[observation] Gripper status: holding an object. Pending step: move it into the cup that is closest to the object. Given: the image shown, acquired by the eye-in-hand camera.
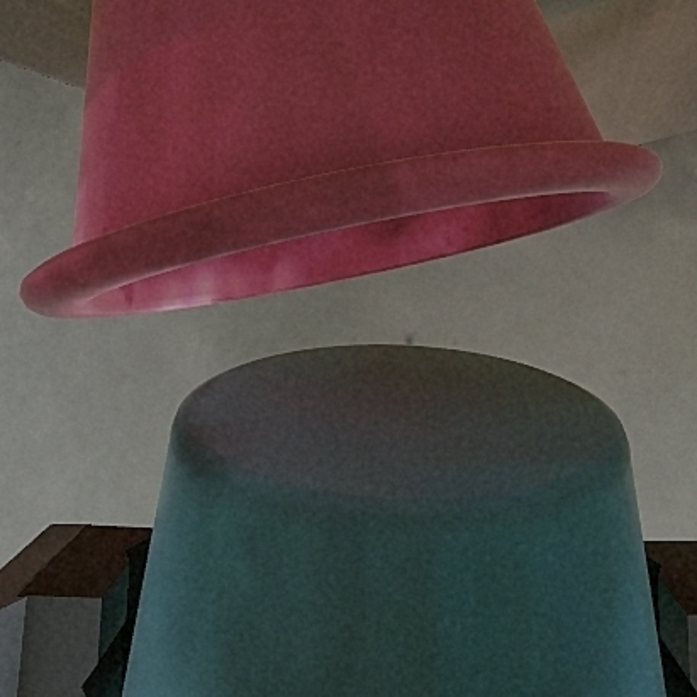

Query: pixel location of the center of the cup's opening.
[360, 261]

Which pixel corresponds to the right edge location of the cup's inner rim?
[592, 212]

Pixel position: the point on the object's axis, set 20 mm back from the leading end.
[394, 552]

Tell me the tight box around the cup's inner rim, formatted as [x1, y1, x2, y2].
[91, 193, 612, 312]

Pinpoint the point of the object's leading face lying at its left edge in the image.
[183, 392]

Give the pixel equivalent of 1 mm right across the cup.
8.1

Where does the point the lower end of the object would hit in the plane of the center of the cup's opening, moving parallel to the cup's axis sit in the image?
[371, 264]

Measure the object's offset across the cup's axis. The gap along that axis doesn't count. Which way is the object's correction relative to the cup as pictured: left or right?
Left

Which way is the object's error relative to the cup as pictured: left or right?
Right

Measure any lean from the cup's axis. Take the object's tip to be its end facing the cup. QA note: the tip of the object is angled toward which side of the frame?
Right

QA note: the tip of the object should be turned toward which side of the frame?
Left

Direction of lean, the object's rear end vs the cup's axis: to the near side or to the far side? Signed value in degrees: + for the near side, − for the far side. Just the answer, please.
-10

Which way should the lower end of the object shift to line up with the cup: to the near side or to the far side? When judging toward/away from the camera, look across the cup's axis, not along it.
near side
